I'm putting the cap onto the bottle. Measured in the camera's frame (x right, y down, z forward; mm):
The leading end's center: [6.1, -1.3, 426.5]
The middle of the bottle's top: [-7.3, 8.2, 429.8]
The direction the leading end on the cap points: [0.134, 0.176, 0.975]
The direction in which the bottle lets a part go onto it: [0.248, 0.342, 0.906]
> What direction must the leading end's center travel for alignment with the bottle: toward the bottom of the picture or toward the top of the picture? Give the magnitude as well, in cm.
0.76 cm down
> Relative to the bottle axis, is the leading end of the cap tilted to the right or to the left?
Left
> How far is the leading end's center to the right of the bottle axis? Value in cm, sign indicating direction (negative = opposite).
1.46
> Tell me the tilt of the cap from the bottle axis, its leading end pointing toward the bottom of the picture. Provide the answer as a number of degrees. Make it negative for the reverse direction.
-10
